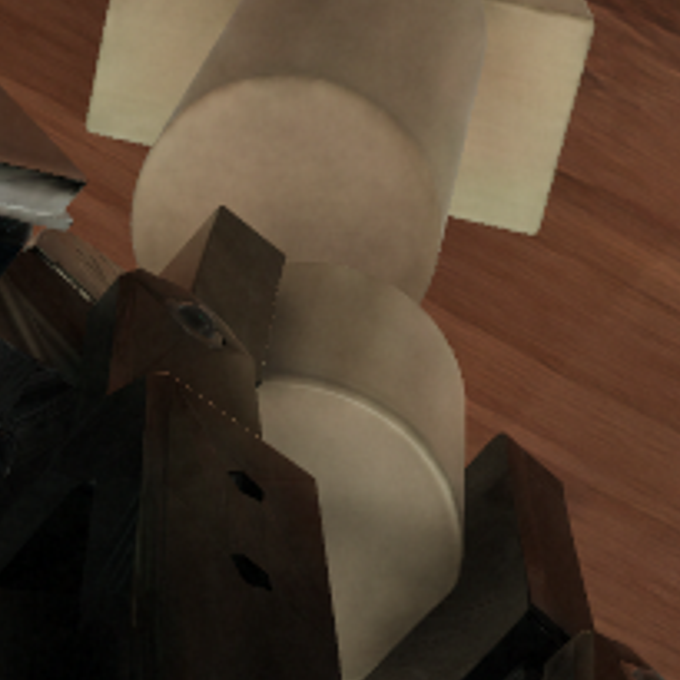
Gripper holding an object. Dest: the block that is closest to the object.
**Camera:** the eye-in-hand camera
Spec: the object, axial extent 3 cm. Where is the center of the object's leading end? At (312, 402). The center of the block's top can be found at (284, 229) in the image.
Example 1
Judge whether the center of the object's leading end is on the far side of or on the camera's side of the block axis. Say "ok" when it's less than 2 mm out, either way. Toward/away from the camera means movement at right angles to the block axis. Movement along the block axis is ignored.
Far side
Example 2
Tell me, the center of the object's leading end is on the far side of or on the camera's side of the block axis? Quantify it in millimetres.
Far side, 12.0 mm
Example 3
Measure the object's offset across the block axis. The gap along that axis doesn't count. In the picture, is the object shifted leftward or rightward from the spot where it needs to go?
It's shifted rightward.
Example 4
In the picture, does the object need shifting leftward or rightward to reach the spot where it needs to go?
It needs shifting leftward.
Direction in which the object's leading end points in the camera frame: [0.12, -0.32, 0.94]
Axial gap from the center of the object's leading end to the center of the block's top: 13.8 mm
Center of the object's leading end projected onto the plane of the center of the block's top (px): (321, 355)
